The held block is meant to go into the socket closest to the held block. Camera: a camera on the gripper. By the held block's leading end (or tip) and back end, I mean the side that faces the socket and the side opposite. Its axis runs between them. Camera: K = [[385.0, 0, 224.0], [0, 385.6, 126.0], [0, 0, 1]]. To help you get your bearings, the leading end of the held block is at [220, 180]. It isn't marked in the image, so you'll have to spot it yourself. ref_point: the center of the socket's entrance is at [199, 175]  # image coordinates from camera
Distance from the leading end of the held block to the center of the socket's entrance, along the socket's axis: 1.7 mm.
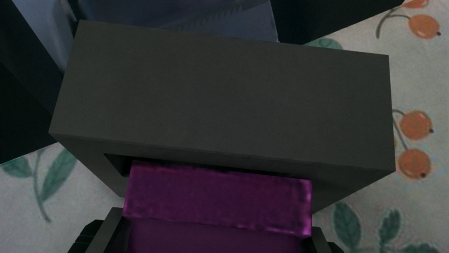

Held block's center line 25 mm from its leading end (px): [213, 248]
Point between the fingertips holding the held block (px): [214, 241]
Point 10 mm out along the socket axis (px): [195, 200]
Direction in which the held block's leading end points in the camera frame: [0.10, -0.92, 0.37]
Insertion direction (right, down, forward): [0.10, -0.93, 0.36]
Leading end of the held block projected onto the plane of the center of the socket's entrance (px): [221, 176]
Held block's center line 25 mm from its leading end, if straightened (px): [213, 248]
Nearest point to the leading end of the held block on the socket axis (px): [198, 179]
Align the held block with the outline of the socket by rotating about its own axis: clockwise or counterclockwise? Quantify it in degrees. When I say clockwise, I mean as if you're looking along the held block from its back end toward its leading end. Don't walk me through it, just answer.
Counterclockwise, 1°
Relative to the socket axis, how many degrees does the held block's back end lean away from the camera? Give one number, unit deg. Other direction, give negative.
-1
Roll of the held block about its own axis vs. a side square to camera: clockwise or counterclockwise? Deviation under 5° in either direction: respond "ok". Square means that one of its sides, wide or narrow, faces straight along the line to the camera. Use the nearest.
ok
